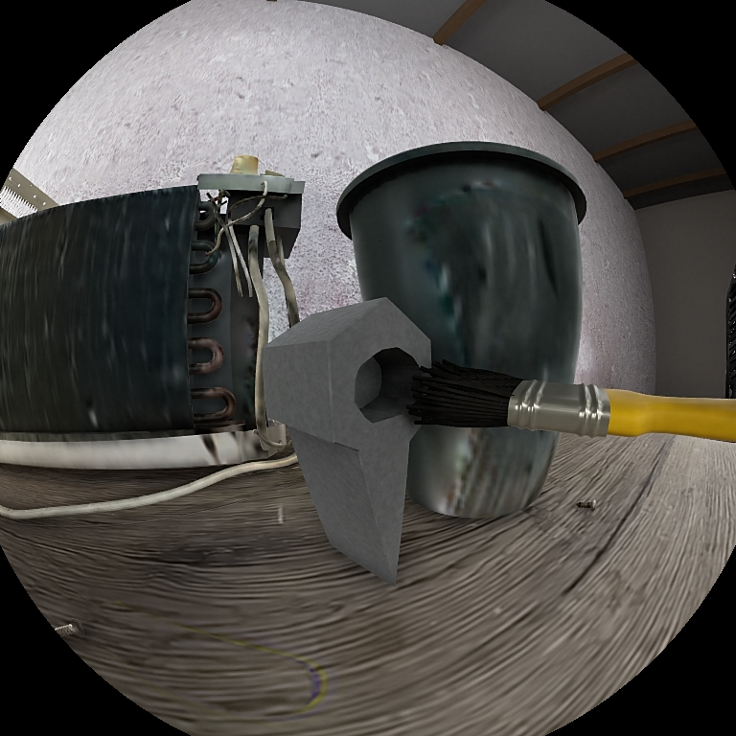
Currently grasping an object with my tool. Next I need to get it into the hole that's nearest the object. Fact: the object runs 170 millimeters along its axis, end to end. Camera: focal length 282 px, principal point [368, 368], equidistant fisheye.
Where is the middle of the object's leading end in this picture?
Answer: [426, 390]

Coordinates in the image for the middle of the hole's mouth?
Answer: [391, 382]

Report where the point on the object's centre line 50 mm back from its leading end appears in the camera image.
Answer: [580, 406]

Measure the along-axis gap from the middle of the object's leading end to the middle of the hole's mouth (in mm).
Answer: 1.4 mm

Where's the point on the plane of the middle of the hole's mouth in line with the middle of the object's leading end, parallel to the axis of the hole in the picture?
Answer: [422, 389]

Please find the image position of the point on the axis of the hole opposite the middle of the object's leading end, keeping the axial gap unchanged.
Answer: [395, 383]

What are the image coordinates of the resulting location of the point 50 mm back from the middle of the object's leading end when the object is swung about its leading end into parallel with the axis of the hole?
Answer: [581, 400]

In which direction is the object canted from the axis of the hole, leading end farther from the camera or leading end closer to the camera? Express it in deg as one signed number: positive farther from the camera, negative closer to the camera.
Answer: -6

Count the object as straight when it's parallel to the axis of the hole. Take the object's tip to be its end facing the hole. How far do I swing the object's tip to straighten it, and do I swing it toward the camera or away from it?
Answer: 6°, away from the camera

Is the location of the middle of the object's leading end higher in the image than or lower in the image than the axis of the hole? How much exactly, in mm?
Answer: Lower, 1.5 mm

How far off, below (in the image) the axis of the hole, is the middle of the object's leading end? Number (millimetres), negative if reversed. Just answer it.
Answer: 1.5

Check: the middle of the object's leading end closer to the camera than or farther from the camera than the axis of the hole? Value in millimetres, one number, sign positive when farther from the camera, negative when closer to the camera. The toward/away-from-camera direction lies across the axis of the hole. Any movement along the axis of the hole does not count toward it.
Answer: 16.3
